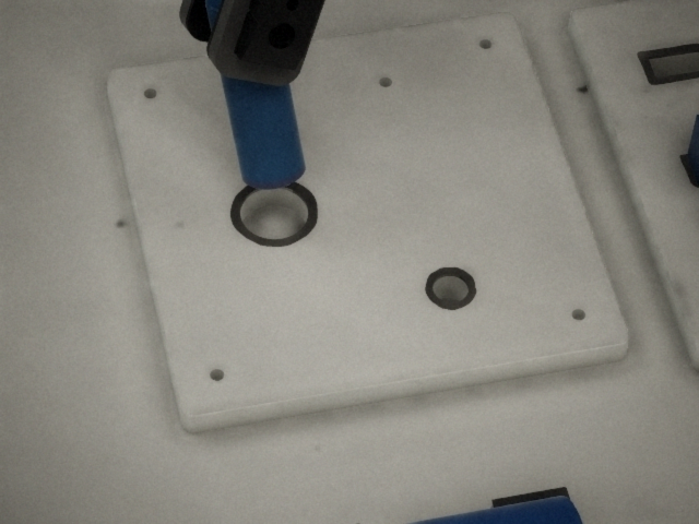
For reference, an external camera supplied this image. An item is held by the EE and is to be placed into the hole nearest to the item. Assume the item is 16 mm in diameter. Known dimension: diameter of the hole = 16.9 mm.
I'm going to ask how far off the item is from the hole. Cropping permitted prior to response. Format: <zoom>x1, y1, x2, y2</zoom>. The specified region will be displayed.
<zoom>140, 40, 380, 280</zoom>
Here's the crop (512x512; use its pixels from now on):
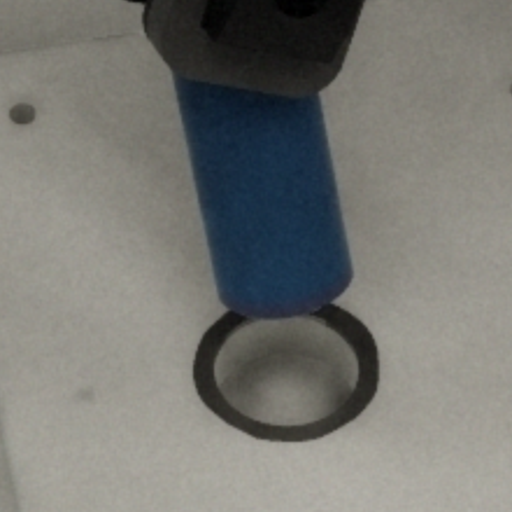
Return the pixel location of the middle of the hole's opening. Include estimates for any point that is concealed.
[286, 368]
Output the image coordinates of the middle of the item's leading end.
[286, 285]
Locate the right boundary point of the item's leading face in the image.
[354, 275]
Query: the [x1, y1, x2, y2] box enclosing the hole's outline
[214, 310, 359, 425]
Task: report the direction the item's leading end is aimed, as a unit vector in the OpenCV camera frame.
[0.15, 0.83, 0.54]
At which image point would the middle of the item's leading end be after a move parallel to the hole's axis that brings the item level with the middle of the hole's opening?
[284, 369]
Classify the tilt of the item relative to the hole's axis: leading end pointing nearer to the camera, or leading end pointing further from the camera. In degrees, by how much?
nearer, 20.0°
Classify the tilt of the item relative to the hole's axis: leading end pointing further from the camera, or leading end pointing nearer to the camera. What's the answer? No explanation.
nearer
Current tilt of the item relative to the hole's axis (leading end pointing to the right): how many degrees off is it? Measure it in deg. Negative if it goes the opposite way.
+10.6
